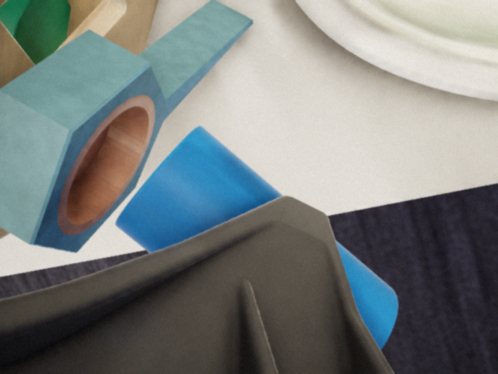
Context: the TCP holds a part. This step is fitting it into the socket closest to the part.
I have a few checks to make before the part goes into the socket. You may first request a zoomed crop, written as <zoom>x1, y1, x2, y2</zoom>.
<zoom>10, 10, 250, 250</zoom>
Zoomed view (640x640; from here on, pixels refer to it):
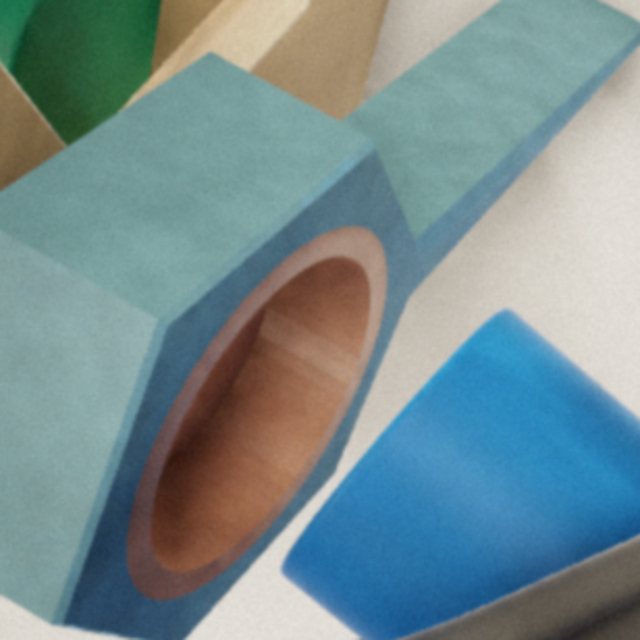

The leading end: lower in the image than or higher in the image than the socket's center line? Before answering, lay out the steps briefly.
Leading end at [394, 437], socket at [269, 416]
Gap along the axis ≈ 11.1 mm
Pushed straight in, it lands at [284, 374]
Its miss has a component of 43.4 px up in the image
Scale that way ≈ 11.6 px/mm
Offset = 43.4 / 11.6 = 3.7 mm
=> higher

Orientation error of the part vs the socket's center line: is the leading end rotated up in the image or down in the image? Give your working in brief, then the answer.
Leading end at [394, 437]
10 mm back along its center line: [485, 512]
If it were straight, that would be at [495, 494]
The difference has a component of 20.6 px down in the image
At about 11.79 px/mm, that's 20.6 / 11.79 = 1.7 mm
Its tail end leans asin(1.7 / 10) = 10° that way, so its leading end points up in the image
=> up

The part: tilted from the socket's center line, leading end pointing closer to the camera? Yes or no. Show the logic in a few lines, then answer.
If it were straight, the part would be seen about 75° from end-on
It's seen about 86° from end-on
Its tail end leans 86 - 75 = 11° farther from the camera, so its leading end points closer to the camera
=> yes
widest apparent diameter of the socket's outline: 362 px
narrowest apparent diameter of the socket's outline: 130 px
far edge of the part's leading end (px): [405, 440]
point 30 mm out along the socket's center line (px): [566, 586]
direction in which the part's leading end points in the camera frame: [-0.76, -0.64, -0.09]
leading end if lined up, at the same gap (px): [378, 478]
